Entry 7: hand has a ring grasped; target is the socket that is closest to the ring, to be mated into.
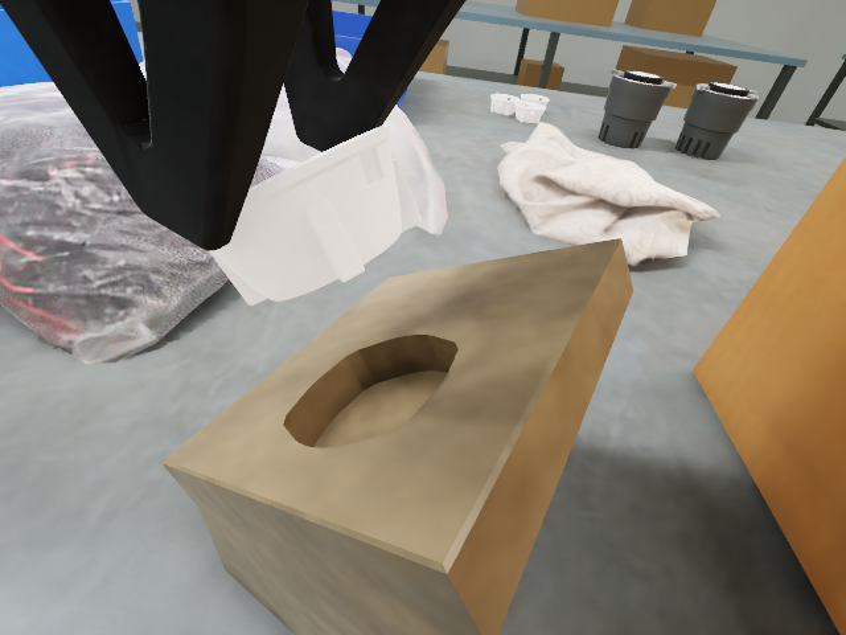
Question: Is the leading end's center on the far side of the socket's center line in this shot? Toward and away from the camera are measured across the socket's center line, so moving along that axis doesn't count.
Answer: Yes

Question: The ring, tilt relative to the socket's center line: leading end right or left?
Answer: Right

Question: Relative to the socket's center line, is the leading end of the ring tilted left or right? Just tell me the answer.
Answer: Right

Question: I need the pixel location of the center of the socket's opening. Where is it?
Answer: [370, 383]

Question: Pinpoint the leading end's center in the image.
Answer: [336, 262]

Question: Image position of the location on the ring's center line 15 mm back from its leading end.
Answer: [294, 188]

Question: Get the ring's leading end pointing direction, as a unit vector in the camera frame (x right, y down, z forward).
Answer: [0.42, 0.83, 0.37]

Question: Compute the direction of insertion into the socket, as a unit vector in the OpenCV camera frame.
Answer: [0.38, 0.85, 0.37]

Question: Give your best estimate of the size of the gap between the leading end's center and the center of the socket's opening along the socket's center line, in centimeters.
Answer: 2.47 cm

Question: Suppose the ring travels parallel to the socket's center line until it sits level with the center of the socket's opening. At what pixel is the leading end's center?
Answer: [389, 368]
